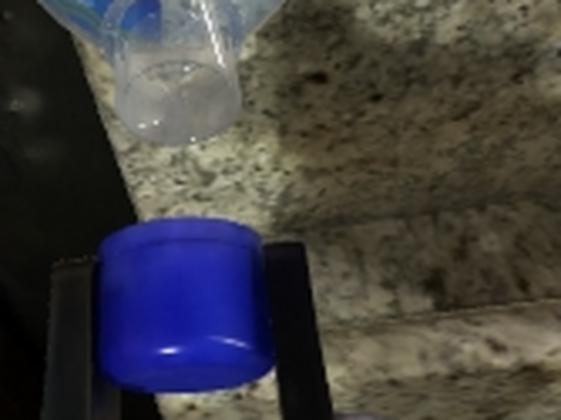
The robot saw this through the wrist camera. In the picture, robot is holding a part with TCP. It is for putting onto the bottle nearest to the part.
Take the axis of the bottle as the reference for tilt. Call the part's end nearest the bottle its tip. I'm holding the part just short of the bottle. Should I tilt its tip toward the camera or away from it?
Away from the camera.
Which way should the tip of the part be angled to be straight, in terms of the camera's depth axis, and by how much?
Away from the camera, 12°
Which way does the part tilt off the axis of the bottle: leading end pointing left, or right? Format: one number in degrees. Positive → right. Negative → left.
1
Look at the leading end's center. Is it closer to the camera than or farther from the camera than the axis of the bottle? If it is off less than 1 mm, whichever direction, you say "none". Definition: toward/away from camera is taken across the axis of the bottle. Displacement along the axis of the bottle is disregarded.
Farther
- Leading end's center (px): (180, 249)
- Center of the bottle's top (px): (178, 104)
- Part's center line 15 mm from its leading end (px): (185, 334)
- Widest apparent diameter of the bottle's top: 127 px
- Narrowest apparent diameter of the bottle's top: 90 px
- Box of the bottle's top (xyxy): [115, 55, 241, 146]
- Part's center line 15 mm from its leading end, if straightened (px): (186, 327)
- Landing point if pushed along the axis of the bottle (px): (173, 151)
